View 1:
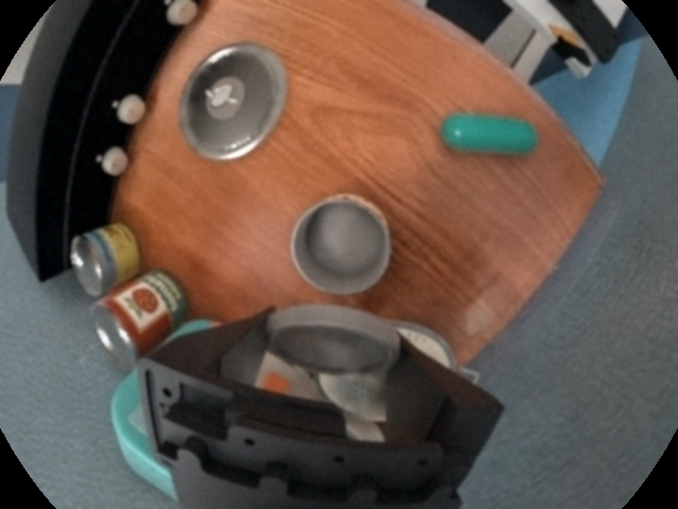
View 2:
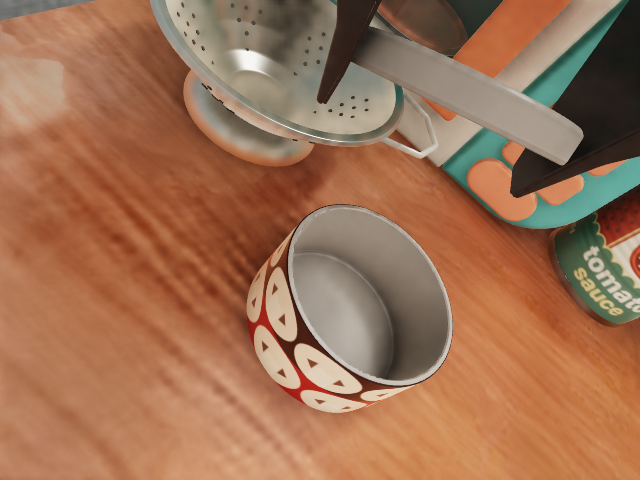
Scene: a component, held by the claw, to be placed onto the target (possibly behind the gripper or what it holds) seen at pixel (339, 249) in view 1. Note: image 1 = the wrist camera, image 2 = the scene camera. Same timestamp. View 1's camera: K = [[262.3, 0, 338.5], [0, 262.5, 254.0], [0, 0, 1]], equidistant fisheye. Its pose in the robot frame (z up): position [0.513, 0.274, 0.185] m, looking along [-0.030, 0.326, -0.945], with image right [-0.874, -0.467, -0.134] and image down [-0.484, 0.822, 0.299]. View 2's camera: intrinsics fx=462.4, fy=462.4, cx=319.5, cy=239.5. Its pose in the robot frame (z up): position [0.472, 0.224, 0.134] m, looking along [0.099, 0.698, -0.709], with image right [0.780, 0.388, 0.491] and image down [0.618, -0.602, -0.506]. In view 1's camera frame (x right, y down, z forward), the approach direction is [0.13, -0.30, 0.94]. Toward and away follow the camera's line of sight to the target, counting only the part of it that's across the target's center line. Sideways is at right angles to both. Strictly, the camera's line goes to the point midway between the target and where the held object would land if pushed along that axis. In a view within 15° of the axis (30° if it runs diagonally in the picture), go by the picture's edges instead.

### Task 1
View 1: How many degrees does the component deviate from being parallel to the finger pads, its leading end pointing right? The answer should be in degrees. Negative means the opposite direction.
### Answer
-1
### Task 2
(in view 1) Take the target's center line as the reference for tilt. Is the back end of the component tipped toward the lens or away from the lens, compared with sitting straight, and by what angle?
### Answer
Away from the lens, 27°
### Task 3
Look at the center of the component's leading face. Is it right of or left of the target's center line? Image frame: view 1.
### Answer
Right
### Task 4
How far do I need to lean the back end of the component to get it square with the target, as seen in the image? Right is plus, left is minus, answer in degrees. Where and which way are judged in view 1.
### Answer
-8°
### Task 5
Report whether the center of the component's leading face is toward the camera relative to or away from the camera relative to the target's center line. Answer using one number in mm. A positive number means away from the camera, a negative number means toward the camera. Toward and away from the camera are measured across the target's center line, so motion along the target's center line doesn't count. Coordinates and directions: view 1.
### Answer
31.5
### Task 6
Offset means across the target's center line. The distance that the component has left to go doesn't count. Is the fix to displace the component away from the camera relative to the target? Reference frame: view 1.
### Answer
No
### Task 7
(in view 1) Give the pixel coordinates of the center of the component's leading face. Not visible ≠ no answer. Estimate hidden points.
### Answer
(332, 339)
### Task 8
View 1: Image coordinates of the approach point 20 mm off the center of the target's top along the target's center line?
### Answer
(335, 260)
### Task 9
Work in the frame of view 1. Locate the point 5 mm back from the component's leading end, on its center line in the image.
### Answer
(331, 348)
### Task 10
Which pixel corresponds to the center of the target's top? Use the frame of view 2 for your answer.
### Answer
(376, 286)
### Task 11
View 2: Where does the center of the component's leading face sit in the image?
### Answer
(451, 111)
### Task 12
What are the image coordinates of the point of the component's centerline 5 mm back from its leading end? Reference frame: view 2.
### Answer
(460, 94)
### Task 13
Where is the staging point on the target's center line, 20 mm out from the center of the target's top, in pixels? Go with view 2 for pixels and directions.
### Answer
(417, 255)
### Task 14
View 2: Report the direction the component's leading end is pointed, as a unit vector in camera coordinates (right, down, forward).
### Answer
[-0.41, 0.84, 0.35]
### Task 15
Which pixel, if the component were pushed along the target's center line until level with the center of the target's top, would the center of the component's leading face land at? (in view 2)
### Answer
(362, 201)
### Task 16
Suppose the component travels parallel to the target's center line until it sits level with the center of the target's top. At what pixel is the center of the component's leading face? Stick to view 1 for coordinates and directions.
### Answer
(343, 298)
